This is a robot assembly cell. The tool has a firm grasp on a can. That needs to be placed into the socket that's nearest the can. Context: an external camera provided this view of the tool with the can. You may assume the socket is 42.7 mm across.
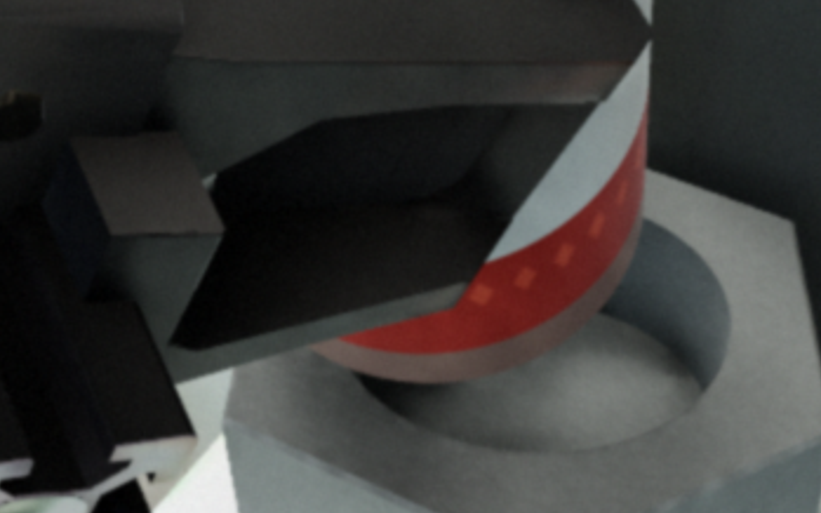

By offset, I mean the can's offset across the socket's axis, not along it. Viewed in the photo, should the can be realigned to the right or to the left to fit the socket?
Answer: Right

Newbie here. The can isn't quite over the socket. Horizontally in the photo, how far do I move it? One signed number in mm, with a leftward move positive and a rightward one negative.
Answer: -9.9 mm

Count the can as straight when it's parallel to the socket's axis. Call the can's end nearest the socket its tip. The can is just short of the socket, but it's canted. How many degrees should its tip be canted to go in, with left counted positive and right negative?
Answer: +4°

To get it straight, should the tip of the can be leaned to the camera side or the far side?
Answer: Lean it 22° to the camera side.
